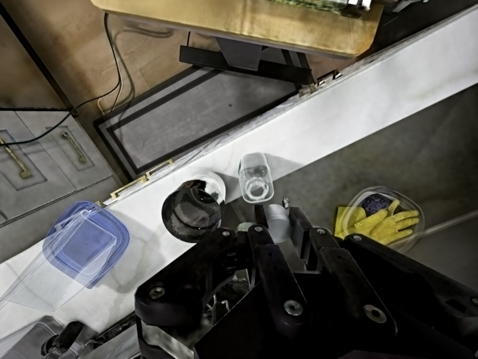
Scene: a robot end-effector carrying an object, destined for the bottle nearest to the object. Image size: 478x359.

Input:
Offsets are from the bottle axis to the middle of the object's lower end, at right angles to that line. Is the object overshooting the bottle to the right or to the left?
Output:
right

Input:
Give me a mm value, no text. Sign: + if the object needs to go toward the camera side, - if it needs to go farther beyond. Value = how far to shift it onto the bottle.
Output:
7

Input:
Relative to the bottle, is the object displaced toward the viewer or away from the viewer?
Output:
Away from the viewer

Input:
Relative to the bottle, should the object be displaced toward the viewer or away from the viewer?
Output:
Toward the viewer

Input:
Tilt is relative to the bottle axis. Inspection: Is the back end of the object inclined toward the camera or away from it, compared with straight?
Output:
The back end is inclined 10° away from the camera.
